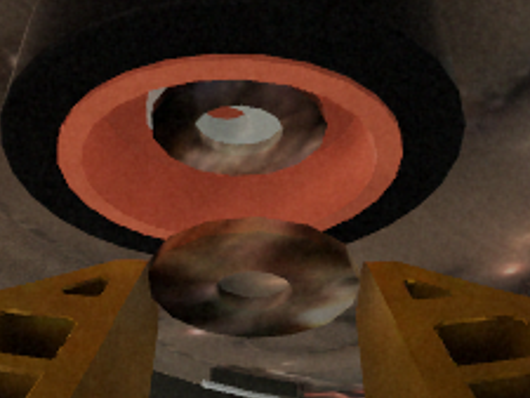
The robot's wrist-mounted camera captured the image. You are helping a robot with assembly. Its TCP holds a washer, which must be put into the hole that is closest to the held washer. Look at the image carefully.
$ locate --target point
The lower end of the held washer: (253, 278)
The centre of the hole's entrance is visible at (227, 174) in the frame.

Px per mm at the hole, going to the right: 6.8
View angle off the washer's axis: 58°
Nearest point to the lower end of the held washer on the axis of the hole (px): (223, 261)
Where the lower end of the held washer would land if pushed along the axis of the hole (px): (254, 194)
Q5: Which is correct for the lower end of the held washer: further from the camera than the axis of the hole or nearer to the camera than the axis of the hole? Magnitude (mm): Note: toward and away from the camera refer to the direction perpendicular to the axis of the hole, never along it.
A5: Further, 6 mm
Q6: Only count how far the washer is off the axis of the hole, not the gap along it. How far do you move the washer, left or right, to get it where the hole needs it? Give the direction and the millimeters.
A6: 4 mm left
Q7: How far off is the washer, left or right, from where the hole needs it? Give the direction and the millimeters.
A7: 4 mm right
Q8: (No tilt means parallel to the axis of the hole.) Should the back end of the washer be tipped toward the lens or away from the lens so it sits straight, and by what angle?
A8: Away from the lens, 11°
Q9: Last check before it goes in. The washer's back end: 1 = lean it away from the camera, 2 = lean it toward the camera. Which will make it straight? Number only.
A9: 1
